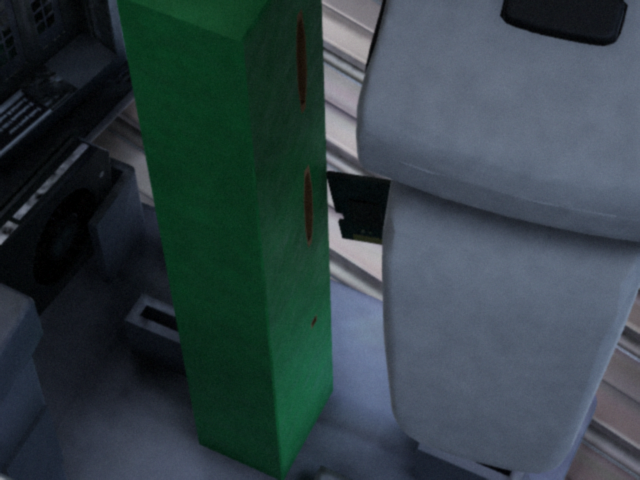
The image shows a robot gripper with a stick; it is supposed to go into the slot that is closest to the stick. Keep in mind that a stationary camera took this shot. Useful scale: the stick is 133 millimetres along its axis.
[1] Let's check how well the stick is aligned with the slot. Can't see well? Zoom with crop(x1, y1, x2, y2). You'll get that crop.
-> crop(250, 120, 390, 260)
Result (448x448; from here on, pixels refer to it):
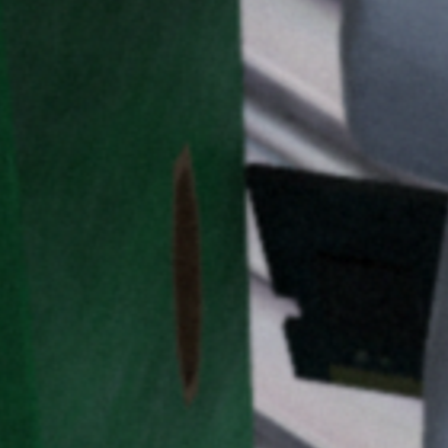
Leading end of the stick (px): (271, 272)
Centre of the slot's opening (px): (187, 280)
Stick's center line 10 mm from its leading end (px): (375, 290)
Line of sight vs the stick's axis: 71.8 deg
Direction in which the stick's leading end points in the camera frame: [-0.93, -0.16, 0.32]
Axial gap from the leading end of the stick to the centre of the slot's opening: 3.0 mm
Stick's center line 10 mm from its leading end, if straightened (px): (371, 312)
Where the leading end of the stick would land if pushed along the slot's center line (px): (241, 261)

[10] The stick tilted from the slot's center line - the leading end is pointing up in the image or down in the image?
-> Down

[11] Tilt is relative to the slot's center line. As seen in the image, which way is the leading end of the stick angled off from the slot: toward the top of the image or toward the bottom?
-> bottom

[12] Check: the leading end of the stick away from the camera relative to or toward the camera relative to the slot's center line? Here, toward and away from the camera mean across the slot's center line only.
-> Away

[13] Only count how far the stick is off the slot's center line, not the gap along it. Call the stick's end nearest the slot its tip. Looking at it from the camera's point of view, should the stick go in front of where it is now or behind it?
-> front

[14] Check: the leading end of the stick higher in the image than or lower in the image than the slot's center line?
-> Higher

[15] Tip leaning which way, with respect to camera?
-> Away from the camera.
